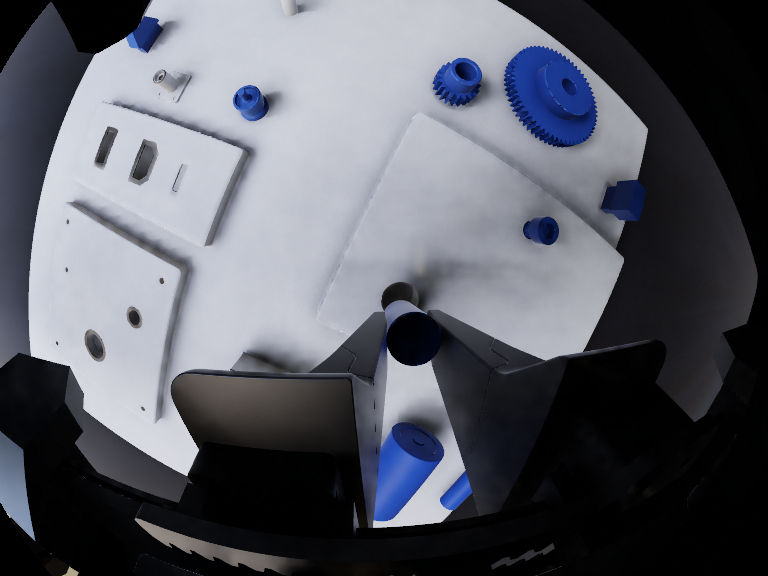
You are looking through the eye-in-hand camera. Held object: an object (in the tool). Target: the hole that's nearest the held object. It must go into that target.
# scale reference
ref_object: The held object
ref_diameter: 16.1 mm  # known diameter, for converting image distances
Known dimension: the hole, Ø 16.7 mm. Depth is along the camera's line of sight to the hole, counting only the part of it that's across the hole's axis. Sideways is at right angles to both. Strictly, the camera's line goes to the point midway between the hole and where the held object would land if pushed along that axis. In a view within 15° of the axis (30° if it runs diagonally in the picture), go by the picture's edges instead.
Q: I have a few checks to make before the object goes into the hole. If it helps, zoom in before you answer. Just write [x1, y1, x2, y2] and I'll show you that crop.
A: [330, 280, 500, 450]
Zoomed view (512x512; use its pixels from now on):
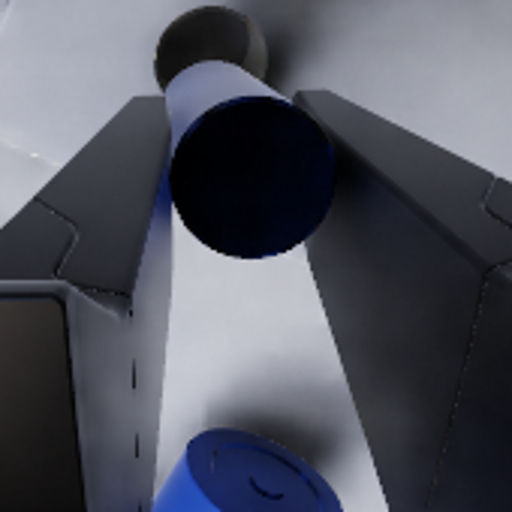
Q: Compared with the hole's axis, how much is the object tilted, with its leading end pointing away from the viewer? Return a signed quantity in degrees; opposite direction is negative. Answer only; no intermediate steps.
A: 11
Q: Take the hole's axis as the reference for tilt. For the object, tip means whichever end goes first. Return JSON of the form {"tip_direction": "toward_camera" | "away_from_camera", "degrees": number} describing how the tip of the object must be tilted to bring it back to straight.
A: {"tip_direction": "toward_camera", "degrees": 11}
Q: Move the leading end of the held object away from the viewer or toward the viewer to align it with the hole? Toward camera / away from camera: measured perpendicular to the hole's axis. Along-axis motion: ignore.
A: toward
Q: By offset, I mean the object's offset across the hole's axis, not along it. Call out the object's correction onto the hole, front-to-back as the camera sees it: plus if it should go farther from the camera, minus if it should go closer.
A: -6.6 mm
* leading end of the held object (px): [213, 114]
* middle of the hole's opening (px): [211, 62]
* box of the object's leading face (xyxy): [159, 60, 266, 168]
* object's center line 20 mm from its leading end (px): [225, 134]
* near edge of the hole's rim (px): [184, 13]
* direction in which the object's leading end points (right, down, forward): [-0.02, -0.03, 1.00]
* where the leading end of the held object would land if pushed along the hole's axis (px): [210, 110]
